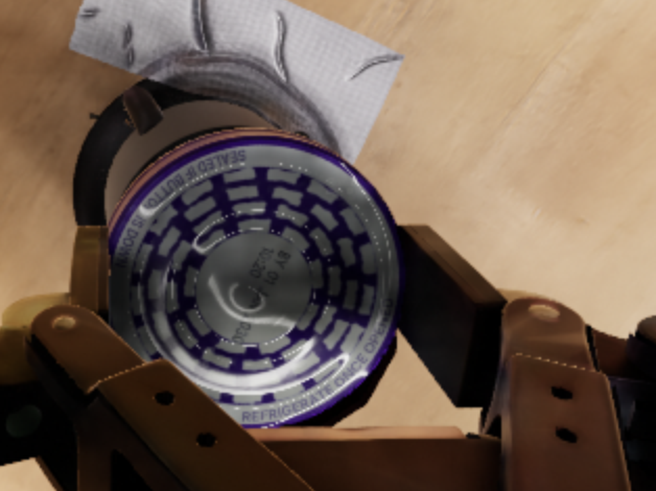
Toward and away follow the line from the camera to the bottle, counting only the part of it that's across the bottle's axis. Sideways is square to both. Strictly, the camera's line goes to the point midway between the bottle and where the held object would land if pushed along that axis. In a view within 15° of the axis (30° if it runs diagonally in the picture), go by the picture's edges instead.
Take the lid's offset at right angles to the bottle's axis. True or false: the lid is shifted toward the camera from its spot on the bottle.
True
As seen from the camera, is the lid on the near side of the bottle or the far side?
near
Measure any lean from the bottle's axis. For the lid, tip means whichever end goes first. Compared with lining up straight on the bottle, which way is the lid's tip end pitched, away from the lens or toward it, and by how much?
Away from the lens, 4°
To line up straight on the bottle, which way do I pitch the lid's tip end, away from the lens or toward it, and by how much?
Toward the lens, 4°
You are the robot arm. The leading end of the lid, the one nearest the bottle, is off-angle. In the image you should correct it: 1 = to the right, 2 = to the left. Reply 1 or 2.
1
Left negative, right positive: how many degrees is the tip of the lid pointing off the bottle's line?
-2°
